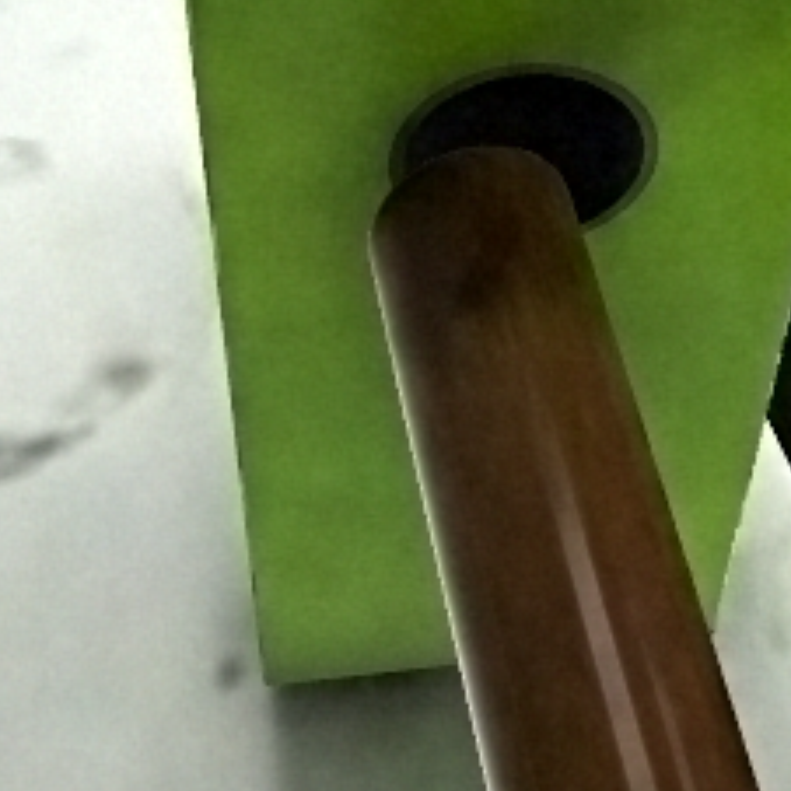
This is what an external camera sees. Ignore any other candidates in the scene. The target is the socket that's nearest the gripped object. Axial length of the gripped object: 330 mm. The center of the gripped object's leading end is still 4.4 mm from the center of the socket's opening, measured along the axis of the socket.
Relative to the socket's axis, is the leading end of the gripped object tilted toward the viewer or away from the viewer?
toward

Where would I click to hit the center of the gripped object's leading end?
[464, 200]

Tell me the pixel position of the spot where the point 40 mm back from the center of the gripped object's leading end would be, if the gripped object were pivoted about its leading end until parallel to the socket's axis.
[478, 728]

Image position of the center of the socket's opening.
[525, 160]

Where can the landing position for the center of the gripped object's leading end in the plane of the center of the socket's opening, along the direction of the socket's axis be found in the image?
[463, 157]

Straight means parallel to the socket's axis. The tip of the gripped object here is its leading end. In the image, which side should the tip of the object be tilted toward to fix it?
Right

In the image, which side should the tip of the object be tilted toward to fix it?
Right
